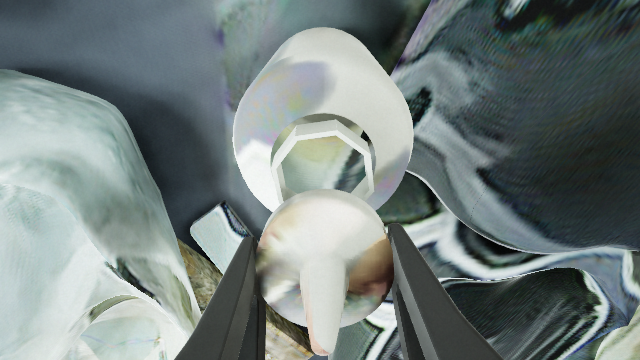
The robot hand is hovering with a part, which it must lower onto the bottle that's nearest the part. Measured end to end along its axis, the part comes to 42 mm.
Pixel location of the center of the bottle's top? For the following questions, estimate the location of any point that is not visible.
(323, 179)
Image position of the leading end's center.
(324, 247)
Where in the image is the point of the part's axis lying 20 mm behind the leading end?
(324, 285)
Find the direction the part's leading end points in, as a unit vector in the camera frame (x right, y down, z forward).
[0.02, -0.31, 0.95]
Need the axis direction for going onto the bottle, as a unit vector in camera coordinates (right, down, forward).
[0.00, -0.44, 0.90]
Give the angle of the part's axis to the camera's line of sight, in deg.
27.6
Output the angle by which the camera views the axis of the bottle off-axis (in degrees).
26.1
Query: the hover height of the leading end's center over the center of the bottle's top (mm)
10.2
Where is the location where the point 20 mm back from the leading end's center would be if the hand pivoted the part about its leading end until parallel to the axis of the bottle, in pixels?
(325, 295)
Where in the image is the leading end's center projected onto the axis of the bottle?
(323, 196)
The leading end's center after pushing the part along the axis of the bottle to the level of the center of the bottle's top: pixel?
(324, 228)
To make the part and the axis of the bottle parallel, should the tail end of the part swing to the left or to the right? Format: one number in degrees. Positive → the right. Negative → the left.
1.0
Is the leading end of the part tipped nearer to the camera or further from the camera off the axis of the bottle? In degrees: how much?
8.3 deg further
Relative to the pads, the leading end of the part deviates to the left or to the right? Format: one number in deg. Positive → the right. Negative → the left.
1.1
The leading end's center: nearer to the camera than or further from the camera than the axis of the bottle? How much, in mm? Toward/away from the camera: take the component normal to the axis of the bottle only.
17.1 mm further
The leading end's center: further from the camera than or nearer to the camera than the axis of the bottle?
further
